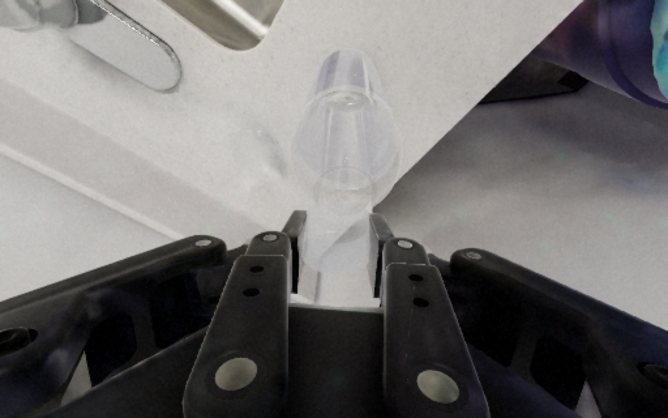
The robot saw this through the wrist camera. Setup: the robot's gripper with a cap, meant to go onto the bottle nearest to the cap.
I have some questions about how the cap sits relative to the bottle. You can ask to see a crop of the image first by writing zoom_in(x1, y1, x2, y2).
zoom_in(260, 130, 410, 280)
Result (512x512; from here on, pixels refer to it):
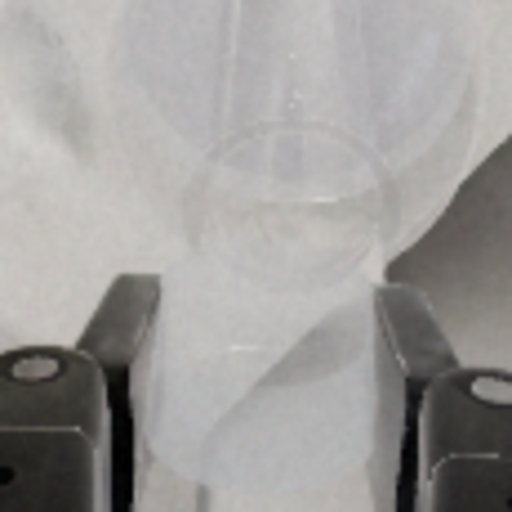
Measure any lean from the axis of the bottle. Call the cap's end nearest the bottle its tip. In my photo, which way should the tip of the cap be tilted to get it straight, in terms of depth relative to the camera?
Away from the camera
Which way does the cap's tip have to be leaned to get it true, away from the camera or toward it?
Away
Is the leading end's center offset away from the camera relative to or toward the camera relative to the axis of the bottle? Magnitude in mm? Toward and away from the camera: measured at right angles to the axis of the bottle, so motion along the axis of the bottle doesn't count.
Toward, 0.4 mm
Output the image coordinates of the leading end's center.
[264, 316]
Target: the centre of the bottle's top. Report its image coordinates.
[291, 223]
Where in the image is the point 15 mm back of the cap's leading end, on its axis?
[260, 410]
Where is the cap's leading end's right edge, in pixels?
[378, 321]
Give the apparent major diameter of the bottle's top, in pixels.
222 px
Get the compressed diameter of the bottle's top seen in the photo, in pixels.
188 px
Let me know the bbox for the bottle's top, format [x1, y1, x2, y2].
[180, 123, 402, 312]
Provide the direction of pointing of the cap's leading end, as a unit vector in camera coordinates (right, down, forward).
[0.04, -0.71, 0.70]
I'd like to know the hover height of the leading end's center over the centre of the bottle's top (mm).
23.5 mm
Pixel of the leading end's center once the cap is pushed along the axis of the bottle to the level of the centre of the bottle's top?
[270, 220]
